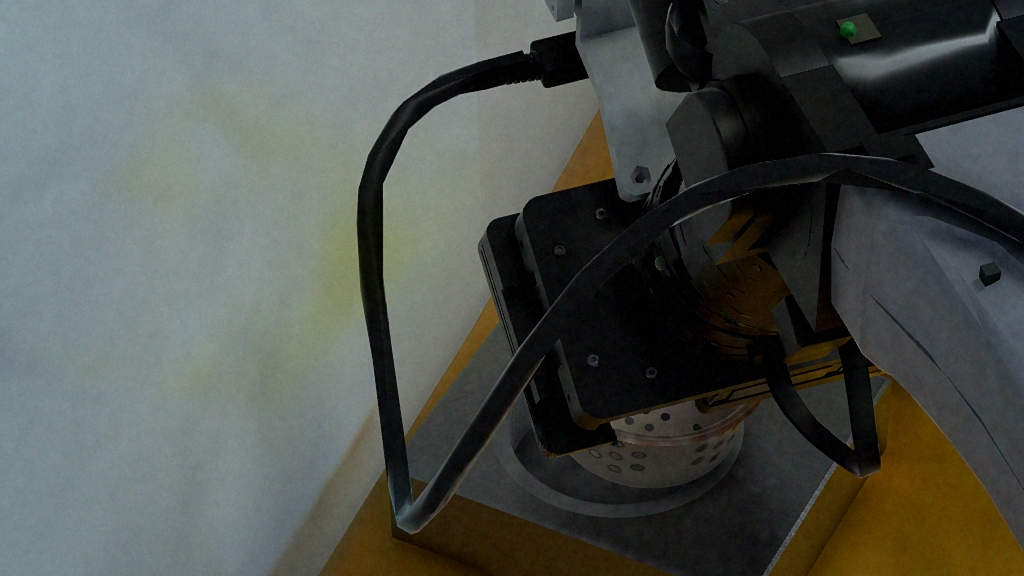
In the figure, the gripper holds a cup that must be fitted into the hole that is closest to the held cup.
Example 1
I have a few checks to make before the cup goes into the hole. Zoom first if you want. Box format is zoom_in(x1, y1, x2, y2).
zoom_in(400, 146, 830, 576)
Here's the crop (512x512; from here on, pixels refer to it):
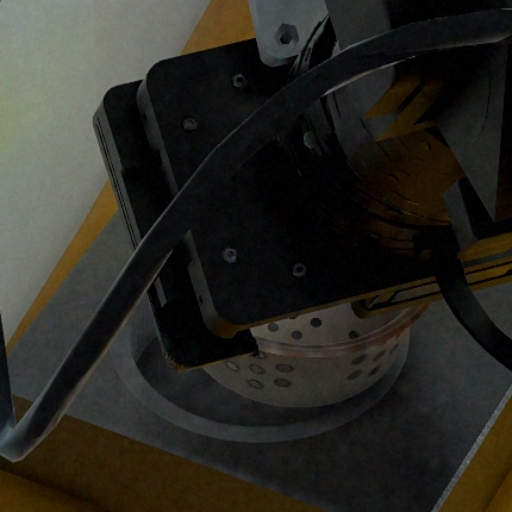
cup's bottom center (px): (291, 315)
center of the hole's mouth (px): (258, 332)
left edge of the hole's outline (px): (128, 331)
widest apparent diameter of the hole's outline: 260 px
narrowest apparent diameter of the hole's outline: 185 px
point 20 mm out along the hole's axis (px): (258, 277)
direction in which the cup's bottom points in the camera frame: [-0.05, 0.60, 0.80]
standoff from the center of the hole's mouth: 5.2 mm
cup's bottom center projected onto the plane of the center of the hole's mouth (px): (291, 329)
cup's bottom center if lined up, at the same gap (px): (258, 318)
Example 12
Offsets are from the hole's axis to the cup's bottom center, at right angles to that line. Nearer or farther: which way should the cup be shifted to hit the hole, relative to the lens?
Nearer
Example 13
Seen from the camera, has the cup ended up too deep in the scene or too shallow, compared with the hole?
Too deep
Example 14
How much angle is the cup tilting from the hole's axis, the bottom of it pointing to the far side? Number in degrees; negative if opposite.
9
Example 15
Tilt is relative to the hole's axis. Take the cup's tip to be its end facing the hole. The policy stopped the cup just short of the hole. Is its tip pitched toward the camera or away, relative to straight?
Its tip is pitched away from the camera.
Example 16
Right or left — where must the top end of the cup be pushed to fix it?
It must be pushed to the left.
